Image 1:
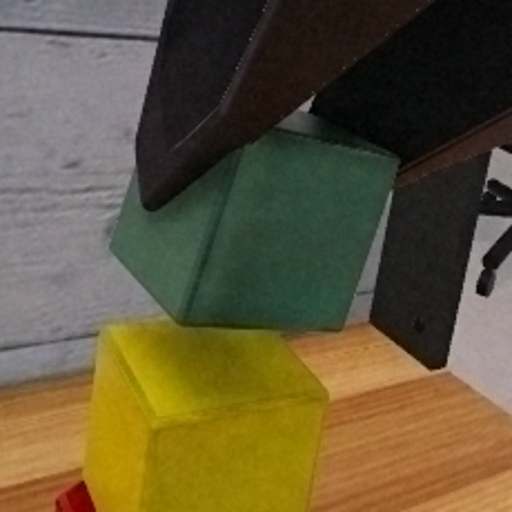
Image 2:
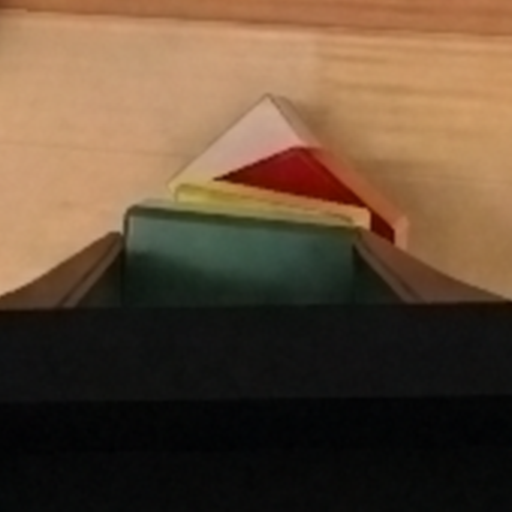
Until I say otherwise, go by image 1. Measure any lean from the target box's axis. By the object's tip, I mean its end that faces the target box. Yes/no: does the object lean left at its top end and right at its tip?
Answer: no
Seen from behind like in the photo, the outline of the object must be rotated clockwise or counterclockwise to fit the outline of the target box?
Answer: clockwise
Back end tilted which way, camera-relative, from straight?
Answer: Away from the camera.
